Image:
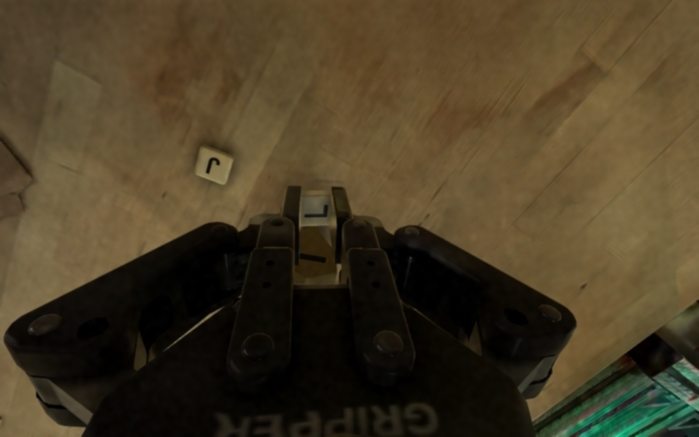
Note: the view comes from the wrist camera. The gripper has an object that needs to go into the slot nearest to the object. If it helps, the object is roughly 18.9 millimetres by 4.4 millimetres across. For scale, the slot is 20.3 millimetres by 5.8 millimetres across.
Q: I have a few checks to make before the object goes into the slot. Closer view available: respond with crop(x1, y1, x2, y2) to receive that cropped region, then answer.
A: crop(220, 160, 350, 290)
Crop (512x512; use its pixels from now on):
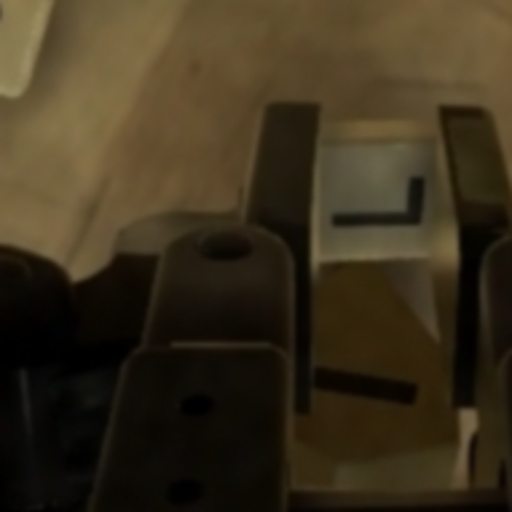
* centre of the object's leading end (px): (376, 251)
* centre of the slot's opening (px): (348, 383)
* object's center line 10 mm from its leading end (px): (378, 189)
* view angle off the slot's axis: 56.7°
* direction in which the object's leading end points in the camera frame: [-0.09, 0.80, 0.59]
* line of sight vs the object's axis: 52.6°
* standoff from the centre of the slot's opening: 24.0 mm
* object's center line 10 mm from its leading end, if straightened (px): (390, 184)
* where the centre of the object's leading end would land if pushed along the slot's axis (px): (344, 401)
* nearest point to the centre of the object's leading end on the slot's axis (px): (379, 236)
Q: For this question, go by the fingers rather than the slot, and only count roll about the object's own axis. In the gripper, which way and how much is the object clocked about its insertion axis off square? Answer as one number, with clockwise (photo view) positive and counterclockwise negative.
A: -6.0°
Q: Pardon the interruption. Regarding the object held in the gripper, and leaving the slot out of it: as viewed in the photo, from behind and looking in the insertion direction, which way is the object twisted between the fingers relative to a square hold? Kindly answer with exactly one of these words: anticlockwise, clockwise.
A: anticlockwise
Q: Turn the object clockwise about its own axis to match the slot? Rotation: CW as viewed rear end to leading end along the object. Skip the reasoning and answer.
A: yes
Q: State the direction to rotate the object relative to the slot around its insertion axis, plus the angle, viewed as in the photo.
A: clockwise, 10.1°
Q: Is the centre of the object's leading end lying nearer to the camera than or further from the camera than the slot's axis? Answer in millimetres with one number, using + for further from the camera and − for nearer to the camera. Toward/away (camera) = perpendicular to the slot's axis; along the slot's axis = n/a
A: -4.8
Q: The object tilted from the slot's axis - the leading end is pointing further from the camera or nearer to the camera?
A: further
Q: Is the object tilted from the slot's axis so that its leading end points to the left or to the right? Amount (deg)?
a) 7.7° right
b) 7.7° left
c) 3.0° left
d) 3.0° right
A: a
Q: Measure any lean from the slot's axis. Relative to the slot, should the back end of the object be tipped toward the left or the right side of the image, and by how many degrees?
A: Toward the right side, 7.7 degrees
